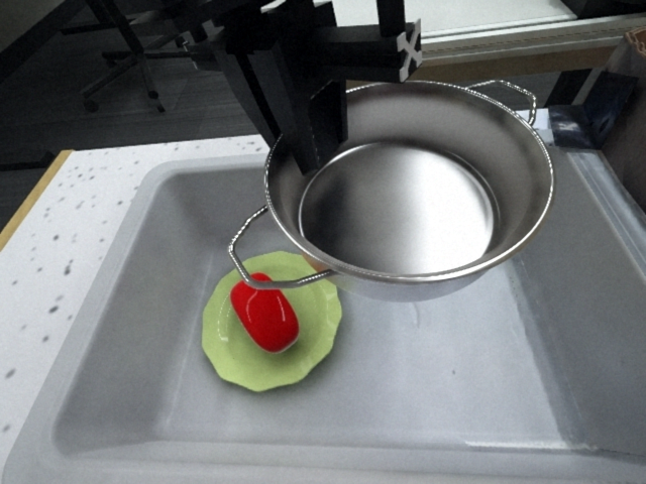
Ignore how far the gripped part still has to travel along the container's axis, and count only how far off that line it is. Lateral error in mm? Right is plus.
18.9 mm

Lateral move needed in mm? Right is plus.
-18.9 mm

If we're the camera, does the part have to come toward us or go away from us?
toward us
